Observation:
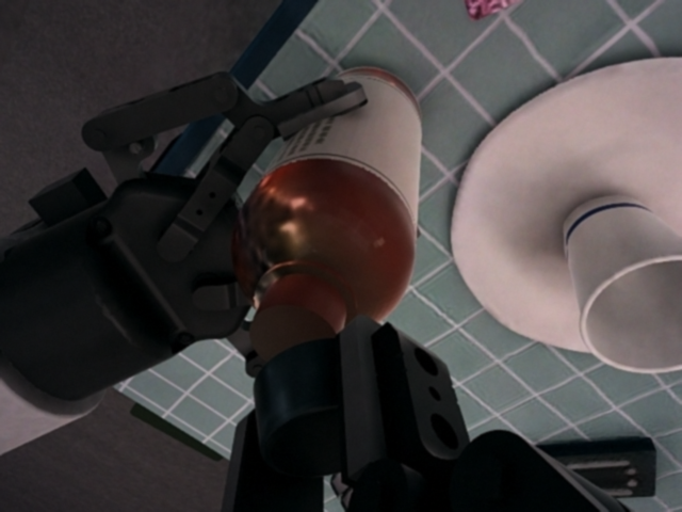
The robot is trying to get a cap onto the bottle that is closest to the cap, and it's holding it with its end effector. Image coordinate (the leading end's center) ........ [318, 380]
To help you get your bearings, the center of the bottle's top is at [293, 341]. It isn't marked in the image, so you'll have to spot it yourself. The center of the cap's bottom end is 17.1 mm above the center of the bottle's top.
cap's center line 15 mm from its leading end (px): [331, 438]
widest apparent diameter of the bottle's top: 91 px
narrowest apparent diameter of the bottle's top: 65 px
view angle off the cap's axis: 56 degrees
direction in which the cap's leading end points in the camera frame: [-0.21, -0.64, 0.74]
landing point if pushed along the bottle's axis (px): [330, 331]
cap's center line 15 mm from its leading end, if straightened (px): [305, 433]
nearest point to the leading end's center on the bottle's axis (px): [277, 389]
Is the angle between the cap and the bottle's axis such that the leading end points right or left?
left
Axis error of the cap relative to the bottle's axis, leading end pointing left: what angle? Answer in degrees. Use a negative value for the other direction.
22
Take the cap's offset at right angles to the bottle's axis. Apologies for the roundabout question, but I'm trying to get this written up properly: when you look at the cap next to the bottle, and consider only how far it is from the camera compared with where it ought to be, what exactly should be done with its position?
Move it farther from the camera
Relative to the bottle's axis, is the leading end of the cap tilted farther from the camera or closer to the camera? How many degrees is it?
closer, 3 degrees
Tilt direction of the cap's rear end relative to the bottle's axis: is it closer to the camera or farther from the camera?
farther
